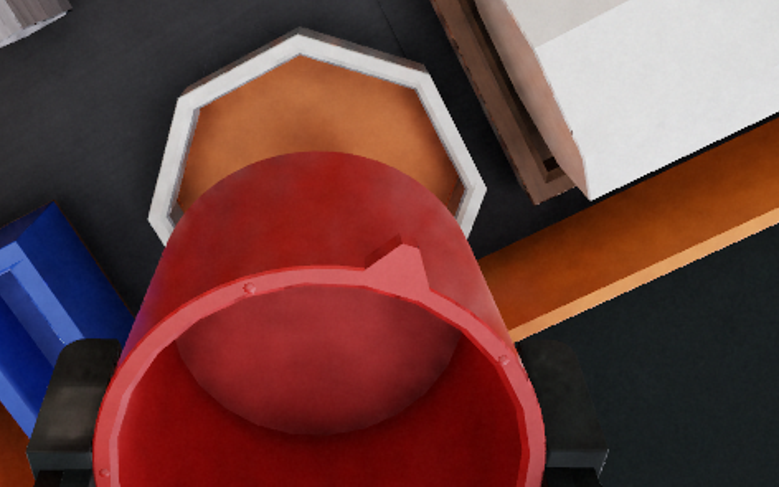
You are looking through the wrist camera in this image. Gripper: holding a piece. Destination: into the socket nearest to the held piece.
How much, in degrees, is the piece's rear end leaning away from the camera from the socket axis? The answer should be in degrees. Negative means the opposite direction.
1.0
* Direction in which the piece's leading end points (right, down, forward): [-0.03, -0.32, 0.95]
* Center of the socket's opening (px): (316, 205)
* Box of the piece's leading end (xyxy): [156, 150, 477, 436]
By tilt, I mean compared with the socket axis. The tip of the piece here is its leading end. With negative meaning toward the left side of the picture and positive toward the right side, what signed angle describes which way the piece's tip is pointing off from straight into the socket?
-1.5°
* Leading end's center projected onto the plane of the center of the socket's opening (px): (320, 232)
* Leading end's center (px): (317, 302)
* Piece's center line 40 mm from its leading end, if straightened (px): (312, 454)
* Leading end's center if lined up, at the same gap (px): (313, 270)
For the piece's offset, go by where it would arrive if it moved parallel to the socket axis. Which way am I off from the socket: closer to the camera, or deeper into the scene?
Deeper into the scene.
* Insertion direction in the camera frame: [0.00, -0.30, 0.95]
